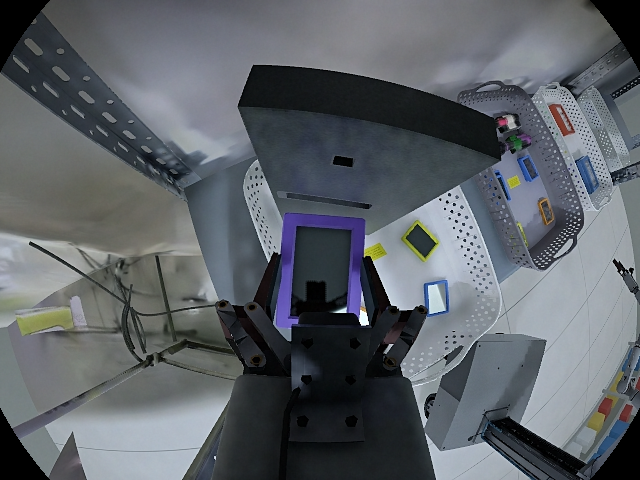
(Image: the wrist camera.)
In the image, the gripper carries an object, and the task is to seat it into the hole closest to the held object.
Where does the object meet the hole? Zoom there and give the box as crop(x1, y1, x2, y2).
crop(260, 180, 430, 350)
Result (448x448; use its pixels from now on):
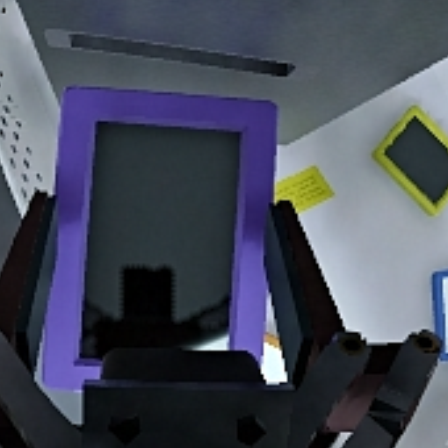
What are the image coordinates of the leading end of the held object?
(171, 94)
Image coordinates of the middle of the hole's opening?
(182, 55)
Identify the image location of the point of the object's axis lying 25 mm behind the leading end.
(165, 169)
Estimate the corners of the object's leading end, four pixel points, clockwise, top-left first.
(63, 82), (279, 99), (271, 107), (67, 91)
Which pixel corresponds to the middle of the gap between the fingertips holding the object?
(161, 212)
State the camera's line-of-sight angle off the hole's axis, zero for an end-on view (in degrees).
74
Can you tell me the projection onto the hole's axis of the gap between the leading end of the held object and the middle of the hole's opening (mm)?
11.6
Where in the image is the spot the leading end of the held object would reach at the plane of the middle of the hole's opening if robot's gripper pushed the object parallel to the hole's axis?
(175, 61)
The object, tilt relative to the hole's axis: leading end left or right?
Left
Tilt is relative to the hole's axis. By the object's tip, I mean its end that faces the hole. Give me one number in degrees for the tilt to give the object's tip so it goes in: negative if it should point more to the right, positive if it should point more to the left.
-3°
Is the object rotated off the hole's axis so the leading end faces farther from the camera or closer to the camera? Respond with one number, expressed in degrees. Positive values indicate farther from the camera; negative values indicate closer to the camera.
-1
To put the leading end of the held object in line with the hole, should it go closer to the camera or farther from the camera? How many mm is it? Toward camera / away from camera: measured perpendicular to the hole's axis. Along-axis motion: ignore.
Hard to tell from this view: somewhere between 19.0 mm closer and 6.0 mm closer. A closer look or another angle would help.
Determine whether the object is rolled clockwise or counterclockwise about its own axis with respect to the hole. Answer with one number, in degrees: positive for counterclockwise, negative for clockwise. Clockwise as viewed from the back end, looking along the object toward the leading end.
+2
